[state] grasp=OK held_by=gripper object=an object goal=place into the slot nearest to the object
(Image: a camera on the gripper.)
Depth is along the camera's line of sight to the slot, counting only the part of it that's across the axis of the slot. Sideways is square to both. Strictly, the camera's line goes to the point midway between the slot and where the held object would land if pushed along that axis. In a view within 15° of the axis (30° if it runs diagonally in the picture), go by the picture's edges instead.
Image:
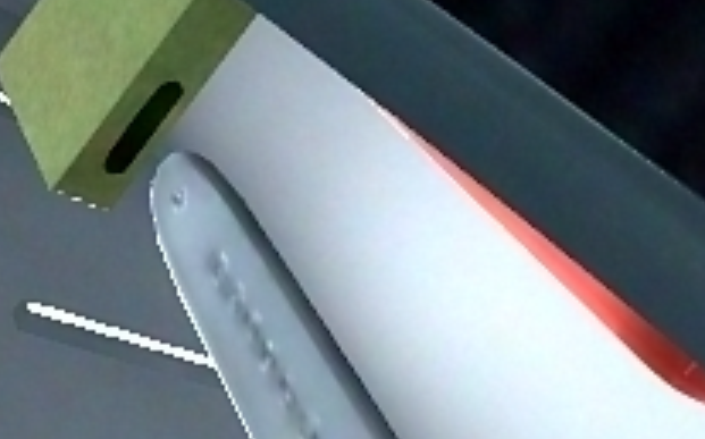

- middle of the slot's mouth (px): [142, 127]
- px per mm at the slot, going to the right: 4.8
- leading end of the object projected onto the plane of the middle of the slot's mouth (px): [132, 116]
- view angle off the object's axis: 41°
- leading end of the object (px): [164, 166]
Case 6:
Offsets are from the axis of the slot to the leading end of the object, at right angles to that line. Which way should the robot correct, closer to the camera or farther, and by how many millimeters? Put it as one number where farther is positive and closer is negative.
+4.1 mm
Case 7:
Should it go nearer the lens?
No
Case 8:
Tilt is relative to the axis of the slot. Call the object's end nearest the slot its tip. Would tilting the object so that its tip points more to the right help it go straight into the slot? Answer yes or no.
no
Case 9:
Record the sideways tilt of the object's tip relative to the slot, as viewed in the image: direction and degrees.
Right, 2°
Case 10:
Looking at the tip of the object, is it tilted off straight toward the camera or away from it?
Away
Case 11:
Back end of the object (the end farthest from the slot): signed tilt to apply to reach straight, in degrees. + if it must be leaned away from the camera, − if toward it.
3°
